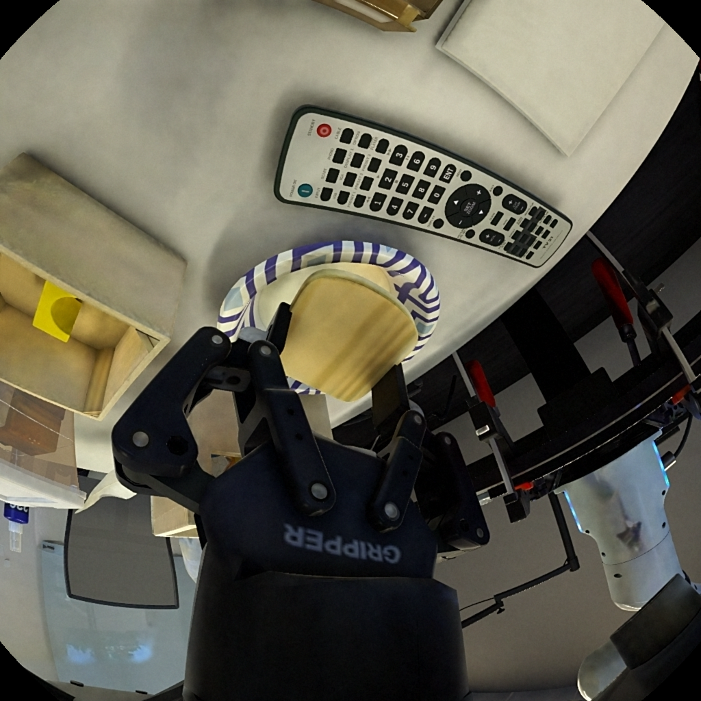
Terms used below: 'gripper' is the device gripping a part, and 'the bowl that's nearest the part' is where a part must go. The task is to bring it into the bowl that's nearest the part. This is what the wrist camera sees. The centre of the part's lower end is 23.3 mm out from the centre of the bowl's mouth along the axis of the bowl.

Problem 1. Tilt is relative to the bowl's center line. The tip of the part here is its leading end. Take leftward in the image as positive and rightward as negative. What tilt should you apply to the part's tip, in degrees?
9°
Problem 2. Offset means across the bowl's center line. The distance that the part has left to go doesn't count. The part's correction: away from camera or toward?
Away from the camera.
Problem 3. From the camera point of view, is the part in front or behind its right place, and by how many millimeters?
In front, 34.1 mm
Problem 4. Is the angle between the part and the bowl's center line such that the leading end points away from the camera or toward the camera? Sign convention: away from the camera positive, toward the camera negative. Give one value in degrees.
+18
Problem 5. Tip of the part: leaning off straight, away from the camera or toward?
Away
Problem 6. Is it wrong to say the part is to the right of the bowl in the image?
No
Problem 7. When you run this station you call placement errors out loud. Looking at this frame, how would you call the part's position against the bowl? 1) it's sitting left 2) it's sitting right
2
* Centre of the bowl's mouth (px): (332, 340)
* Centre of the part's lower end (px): (342, 335)
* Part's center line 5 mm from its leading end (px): (342, 341)
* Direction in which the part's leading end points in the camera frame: [-0.01, -0.62, 0.78]
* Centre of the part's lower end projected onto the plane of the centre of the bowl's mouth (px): (334, 304)
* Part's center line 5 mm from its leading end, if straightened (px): (343, 343)
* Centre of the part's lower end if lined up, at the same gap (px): (339, 370)
